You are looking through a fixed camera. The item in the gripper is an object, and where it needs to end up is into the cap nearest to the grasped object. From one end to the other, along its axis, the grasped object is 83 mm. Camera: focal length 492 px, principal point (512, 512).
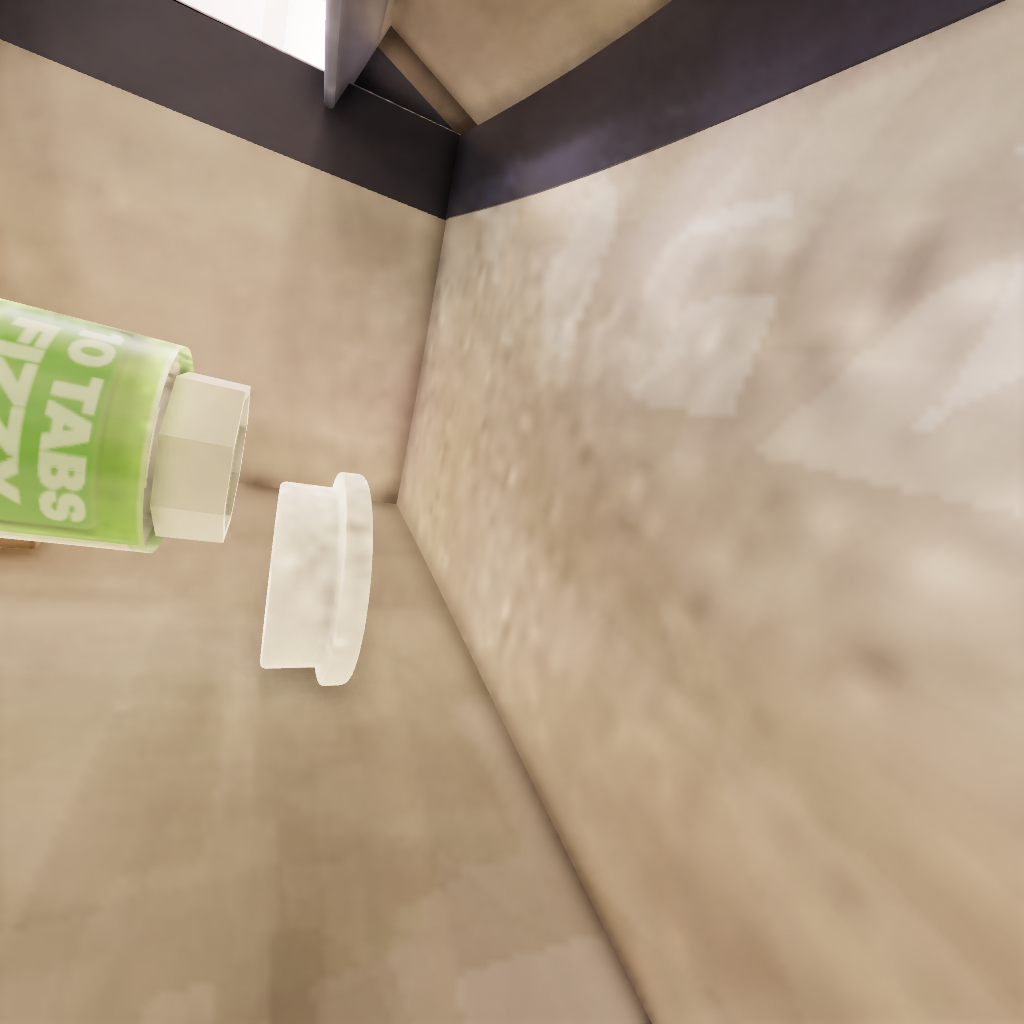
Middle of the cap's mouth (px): (271, 572)
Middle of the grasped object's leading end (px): (237, 462)
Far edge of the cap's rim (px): (271, 565)
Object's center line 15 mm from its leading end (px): (112, 441)
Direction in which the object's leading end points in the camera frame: [0.88, 0.15, 0.45]
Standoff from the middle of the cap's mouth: 6 mm
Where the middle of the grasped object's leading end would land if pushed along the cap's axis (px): (282, 468)
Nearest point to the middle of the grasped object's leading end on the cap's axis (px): (226, 570)
